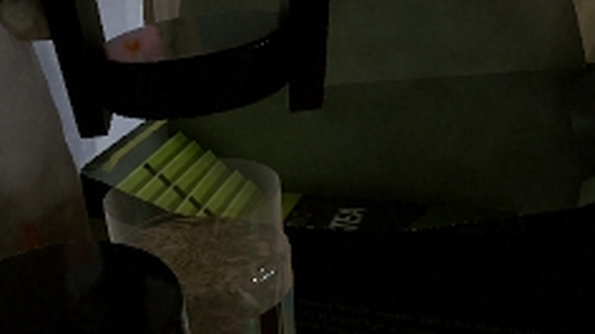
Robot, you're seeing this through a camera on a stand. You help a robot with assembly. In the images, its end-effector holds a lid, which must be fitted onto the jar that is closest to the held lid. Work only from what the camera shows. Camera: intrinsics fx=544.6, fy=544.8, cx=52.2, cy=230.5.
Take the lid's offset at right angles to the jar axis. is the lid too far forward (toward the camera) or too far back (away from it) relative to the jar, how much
too far back, 22.1 mm
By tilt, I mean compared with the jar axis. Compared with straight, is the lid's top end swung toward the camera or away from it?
The top end is swung toward the camera.
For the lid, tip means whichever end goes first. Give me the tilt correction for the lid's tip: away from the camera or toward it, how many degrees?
Toward the camera, 4.3°
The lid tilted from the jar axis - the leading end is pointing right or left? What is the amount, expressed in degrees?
left, 1.2°
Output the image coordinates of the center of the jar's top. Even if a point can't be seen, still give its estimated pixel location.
(194, 244)
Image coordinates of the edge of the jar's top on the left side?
(108, 253)
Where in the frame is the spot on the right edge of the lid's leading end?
(289, 70)
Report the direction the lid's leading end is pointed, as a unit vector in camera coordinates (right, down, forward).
[0.21, 0.85, 0.49]
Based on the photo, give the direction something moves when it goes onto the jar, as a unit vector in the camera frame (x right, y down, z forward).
[0.22, 0.88, 0.42]
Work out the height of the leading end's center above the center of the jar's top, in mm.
32.7 mm
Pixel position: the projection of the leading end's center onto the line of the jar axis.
(178, 112)
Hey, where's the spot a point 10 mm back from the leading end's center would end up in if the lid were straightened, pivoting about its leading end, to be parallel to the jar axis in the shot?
(187, 45)
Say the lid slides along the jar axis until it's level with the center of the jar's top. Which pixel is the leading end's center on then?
(205, 204)
